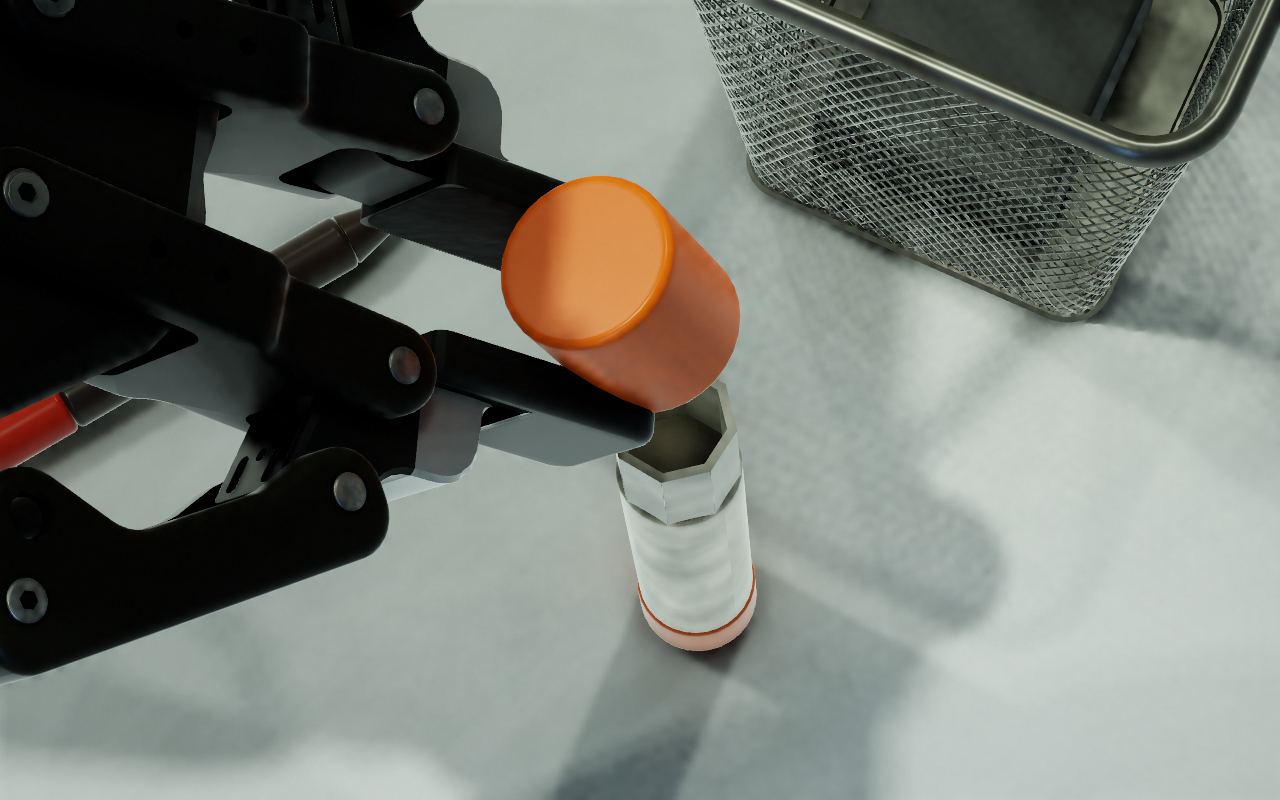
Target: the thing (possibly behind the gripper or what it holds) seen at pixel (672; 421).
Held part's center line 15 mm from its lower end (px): (617, 291)

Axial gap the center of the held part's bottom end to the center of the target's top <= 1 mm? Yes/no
No
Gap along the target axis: 38 mm
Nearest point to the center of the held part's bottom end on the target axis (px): (661, 330)
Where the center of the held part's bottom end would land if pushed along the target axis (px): (670, 422)

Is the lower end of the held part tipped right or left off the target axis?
Right

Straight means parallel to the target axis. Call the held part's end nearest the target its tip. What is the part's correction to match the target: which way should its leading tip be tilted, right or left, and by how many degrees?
Left, 18.9 degrees

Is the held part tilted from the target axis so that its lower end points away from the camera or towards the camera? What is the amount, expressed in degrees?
3.8° towards

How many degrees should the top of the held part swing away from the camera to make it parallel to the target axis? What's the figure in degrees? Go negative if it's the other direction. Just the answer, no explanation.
-3.8
